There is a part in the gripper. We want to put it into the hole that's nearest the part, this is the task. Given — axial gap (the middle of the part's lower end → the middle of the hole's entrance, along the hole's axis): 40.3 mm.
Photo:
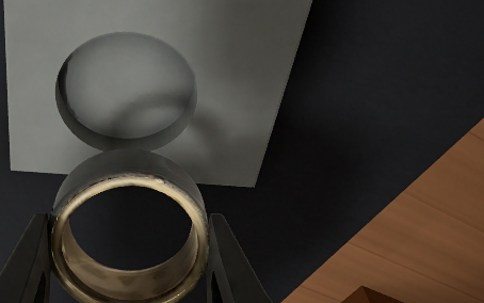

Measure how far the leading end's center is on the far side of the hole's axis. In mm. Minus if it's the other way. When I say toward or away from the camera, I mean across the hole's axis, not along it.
+18
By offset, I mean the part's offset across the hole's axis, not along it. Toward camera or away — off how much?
18 mm away from the camera.
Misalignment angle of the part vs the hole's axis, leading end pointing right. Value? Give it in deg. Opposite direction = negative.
+1
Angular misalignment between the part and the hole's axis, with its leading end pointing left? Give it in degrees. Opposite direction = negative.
-1
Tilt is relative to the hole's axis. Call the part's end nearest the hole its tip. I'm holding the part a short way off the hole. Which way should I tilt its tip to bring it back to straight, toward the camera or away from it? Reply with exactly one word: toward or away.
toward
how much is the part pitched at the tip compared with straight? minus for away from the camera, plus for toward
-16°
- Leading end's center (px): (129, 219)
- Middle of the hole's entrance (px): (126, 97)
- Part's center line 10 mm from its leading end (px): (129, 235)
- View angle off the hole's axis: 31°
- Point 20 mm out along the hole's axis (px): (127, 131)
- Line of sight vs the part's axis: 27°
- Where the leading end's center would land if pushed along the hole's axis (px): (128, 141)
